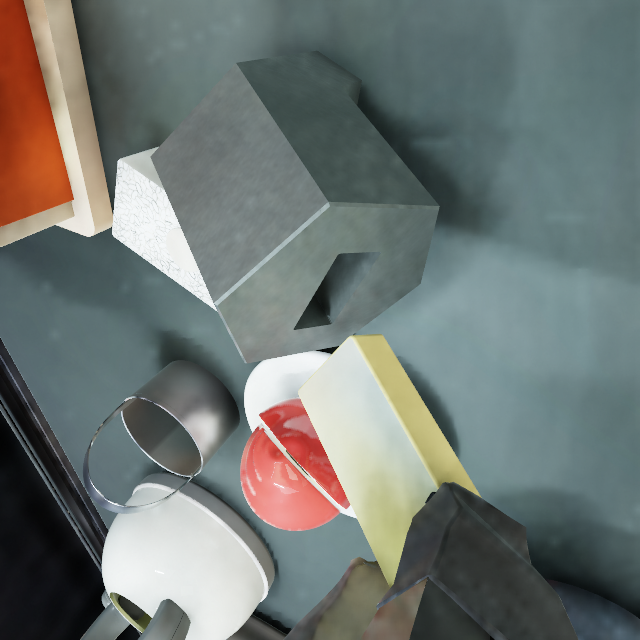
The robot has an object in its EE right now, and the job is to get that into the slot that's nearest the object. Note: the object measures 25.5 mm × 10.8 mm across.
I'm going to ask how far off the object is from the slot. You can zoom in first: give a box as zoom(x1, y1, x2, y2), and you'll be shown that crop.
zoom(130, 210, 490, 570)
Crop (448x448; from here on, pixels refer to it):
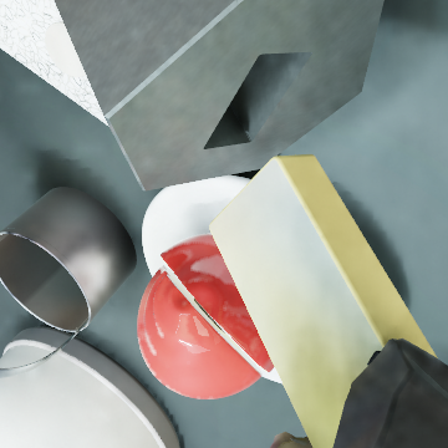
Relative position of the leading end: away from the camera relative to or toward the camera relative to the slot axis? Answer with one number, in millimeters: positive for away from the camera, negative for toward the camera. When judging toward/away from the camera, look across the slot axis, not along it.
11.3
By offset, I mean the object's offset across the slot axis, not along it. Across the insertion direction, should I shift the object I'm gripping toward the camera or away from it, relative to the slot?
I should shift it toward the camera.
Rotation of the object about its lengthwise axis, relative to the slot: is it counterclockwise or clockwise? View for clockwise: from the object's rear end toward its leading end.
Clockwise
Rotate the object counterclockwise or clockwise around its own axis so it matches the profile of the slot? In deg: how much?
9° counterclockwise
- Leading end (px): (257, 189)
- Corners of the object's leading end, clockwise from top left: (275, 152), (313, 150), (243, 219), (206, 225)
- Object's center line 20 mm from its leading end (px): (305, 277)
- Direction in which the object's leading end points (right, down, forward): [-0.43, -0.79, 0.44]
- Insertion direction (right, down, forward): [-0.43, -0.78, 0.45]
